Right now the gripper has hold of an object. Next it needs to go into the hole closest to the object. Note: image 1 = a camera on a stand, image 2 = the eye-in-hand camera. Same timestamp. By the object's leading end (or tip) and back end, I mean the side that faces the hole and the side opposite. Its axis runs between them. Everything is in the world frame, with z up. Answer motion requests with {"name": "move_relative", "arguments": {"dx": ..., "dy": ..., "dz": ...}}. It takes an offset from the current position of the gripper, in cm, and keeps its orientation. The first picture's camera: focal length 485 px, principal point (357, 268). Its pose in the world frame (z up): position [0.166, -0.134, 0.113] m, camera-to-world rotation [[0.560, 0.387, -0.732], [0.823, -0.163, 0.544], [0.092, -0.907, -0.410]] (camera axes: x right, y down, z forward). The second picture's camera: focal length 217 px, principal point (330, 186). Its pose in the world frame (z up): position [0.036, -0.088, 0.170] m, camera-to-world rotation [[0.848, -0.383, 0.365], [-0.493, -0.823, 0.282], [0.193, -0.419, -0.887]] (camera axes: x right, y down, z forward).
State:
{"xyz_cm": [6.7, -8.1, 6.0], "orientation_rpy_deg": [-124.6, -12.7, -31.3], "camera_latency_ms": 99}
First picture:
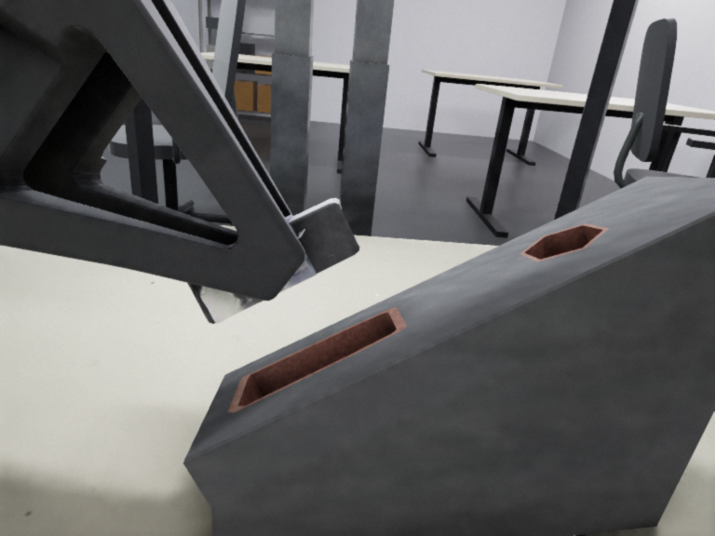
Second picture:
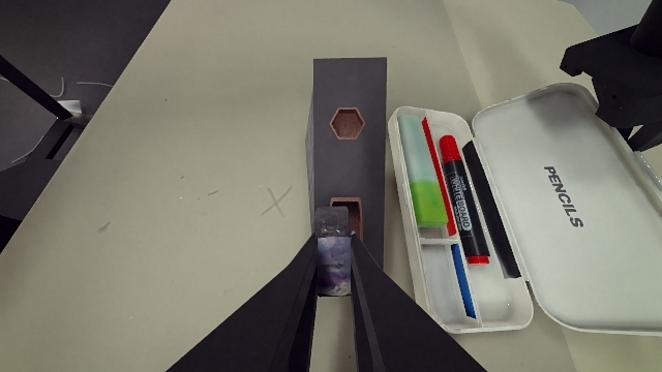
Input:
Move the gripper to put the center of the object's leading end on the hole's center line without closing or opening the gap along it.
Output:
{"name": "move_relative", "arguments": {"dx": 0.5, "dy": -0.4, "dz": 0.1}}
